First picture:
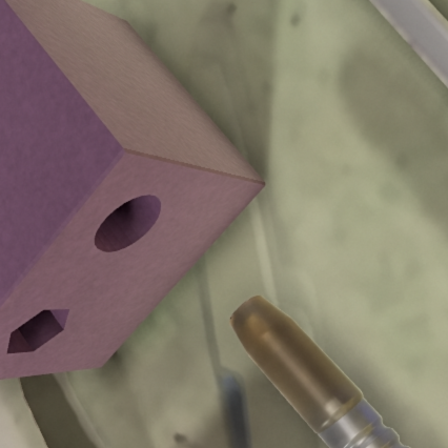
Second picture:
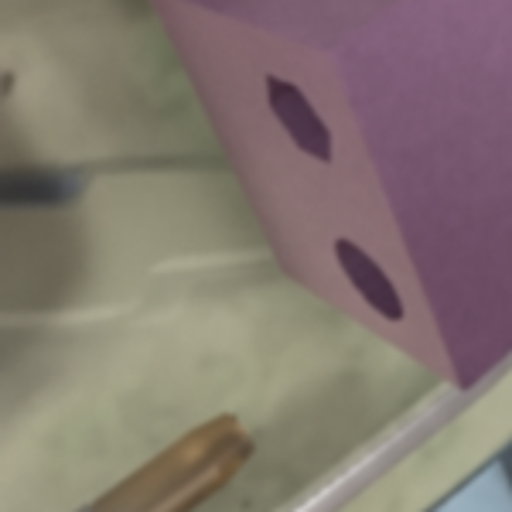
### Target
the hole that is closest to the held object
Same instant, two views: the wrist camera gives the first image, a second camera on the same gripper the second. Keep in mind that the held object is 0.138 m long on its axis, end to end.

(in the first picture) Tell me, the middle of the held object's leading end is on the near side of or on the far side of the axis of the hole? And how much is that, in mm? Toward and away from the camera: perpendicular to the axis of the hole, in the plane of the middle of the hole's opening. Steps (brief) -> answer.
The first picture: leading end at (243, 308), hole at (128, 224)
The second picture: leading end at (242, 429), hole at (368, 279)
Let g be the gap along the axis, d the offset away from the first picture's camera, and s the offset to the right in the first picture
s ≈ 5.6 mm
In the first picture it looks 18.6 mm out along the axis: 0.89 g + 0.46 d - 0.01 s = 18.6
In the second picture it looks 4.6 mm across the axis (down is positive): -0.91 d + 0.42 s = 4.6
Solving: g = 22.2 mm, d = -2.5 mm
=> Near side, 2.5 mm
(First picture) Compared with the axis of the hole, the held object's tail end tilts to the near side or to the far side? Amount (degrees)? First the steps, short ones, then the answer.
If it were straight, the held object would be seen about 71° from end-on
It's seen about 73° from end-on
Its tail end leans 73 - 71 = 2° to the far side, so its leading end points to the near side
=> Far side, 2 deg
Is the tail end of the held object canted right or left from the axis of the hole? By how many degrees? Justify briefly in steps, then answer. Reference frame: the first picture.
Leading end at (243, 308)
20 mm back along its center line: (341, 415)
If it were straight, that would be at (333, 421)
The difference has a component of 9.3 px right
At about 7.59 px/mm, that's 9.3 / 7.59 = 1.2 mm
Its tail end leans asin(1.2 / 20) = 3° that way, so its leading end points left
=> Right, 3 deg
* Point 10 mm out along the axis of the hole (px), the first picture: (166, 273)
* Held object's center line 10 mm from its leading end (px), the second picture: (176, 481)
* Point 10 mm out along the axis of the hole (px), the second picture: (304, 330)
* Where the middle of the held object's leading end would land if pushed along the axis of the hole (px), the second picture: (383, 315)
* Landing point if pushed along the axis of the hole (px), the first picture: (153, 194)
